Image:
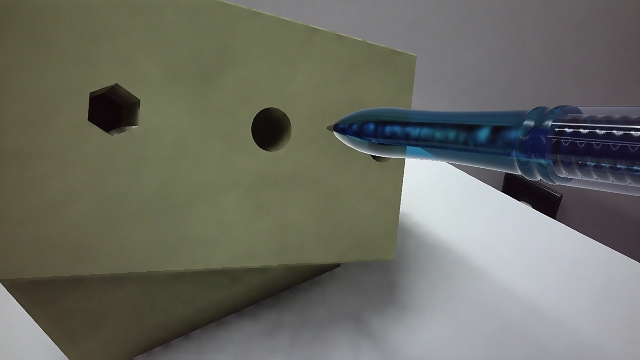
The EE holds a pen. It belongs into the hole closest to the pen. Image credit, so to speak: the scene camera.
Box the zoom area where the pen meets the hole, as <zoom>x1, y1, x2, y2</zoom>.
<zoom>240, 40, 440, 240</zoom>
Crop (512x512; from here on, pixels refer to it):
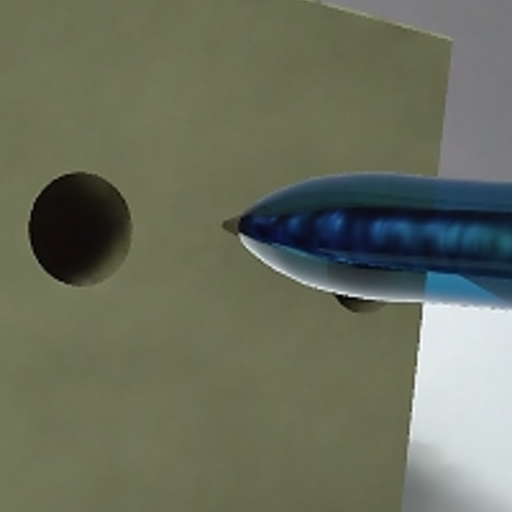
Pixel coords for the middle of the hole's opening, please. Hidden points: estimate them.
[82, 229]
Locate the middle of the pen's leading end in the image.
[222, 224]
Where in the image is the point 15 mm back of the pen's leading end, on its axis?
[325, 232]
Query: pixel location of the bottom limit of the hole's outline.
[82, 286]
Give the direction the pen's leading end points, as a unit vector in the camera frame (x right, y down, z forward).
[-0.54, -0.14, 0.83]
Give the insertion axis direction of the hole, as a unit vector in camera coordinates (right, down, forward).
[-0.52, -0.10, 0.85]
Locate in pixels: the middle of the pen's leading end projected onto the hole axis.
[208, 230]
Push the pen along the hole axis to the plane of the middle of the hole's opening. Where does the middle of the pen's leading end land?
[94, 225]
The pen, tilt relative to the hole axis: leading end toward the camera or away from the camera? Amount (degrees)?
1.7° toward
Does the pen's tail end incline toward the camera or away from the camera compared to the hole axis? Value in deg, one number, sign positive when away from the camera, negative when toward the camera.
1.7
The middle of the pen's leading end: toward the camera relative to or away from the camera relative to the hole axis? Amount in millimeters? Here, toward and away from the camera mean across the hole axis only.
1.5 mm away
